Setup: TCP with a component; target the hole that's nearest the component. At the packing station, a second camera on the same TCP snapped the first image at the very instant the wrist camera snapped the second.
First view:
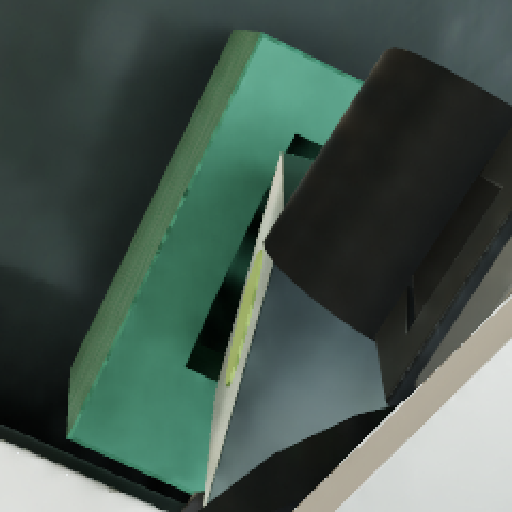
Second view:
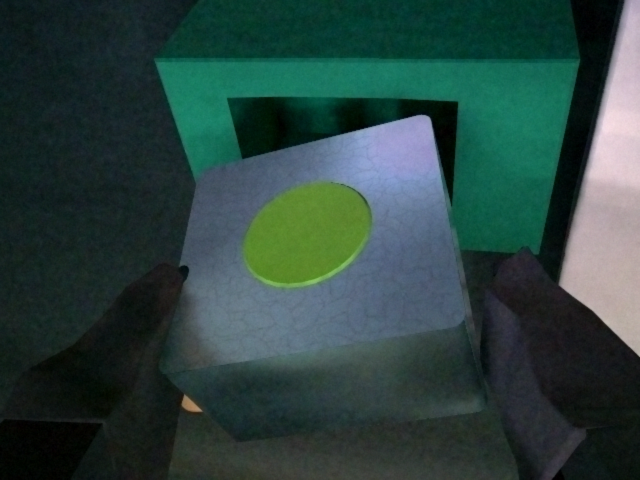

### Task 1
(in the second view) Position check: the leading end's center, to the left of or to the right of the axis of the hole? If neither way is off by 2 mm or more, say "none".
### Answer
none

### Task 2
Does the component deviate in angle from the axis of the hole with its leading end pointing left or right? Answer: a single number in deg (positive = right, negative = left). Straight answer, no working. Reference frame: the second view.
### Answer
-11

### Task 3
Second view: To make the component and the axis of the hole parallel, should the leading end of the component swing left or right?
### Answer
Right

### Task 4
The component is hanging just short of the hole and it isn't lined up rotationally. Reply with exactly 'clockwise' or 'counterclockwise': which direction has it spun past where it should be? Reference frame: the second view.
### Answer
counterclockwise

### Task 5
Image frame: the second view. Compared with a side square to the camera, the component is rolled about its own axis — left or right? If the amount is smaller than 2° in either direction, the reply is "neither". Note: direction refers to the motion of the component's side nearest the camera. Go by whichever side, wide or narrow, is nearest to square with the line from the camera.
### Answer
Left

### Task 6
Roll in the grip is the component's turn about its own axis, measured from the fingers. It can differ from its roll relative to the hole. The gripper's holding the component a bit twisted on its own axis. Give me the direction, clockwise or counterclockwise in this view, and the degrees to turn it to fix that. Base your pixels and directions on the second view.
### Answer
Clockwise, 16°

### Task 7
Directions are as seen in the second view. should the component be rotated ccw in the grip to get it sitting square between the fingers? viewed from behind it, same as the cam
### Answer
no

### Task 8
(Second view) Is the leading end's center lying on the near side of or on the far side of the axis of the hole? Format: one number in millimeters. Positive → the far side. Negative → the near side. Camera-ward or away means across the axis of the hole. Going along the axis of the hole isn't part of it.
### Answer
+0.2

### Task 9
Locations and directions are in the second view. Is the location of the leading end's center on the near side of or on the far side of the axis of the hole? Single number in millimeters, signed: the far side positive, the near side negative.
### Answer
+0.2
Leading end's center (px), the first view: (319, 289)
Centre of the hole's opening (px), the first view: (306, 280)
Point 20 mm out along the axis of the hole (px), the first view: (329, 308)
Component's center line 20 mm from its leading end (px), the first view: (324, 342)
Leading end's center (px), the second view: (329, 189)
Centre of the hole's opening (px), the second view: (343, 154)
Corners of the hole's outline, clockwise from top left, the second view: (226, 95), (458, 99), (451, 209), (252, 197)
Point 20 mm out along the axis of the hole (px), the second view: (320, 233)
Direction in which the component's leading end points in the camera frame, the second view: [0.01, -0.75, 0.66]
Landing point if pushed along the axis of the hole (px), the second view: (340, 154)
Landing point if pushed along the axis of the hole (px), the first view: (308, 276)
